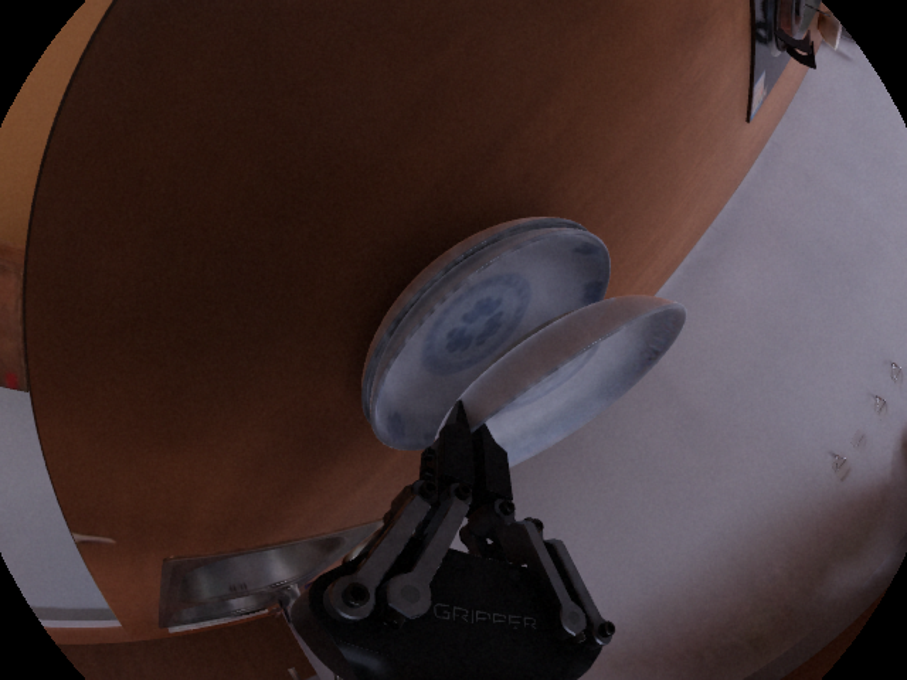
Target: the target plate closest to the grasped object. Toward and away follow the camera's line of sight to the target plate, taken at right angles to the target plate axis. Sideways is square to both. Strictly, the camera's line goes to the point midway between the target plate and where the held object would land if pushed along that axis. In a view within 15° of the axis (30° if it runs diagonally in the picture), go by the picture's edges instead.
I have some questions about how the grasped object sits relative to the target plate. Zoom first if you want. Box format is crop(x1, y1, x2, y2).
crop(300, 140, 810, 650)
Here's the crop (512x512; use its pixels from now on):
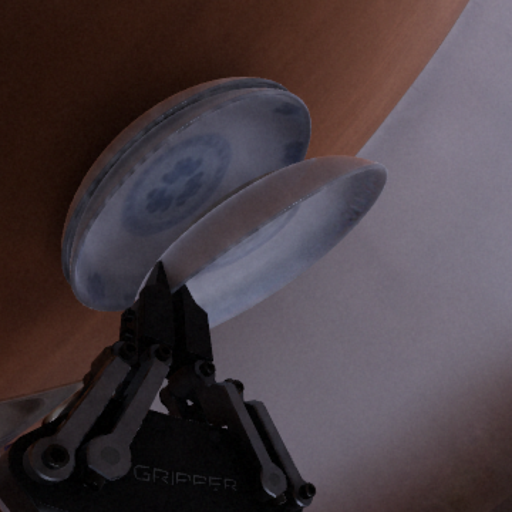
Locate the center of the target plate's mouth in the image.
[208, 221]
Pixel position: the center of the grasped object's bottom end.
[239, 228]
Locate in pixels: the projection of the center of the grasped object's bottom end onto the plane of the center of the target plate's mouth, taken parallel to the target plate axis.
[227, 215]
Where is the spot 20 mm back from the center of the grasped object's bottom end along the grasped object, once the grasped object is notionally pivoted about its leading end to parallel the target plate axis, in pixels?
[258, 248]
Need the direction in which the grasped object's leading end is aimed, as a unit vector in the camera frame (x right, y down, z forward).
[-0.43, -0.75, 0.51]
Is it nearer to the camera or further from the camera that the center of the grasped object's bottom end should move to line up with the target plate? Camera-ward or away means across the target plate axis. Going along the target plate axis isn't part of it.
nearer
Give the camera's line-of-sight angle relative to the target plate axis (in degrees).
68
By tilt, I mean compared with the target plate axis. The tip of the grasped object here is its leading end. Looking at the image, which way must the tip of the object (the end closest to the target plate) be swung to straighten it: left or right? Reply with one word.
left
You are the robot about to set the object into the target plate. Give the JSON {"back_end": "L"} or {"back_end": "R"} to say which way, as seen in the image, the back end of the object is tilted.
{"back_end": "L"}
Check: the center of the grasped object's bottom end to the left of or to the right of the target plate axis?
right
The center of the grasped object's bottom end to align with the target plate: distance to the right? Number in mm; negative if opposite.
-12.9
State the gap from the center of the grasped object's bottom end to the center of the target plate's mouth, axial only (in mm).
13.5
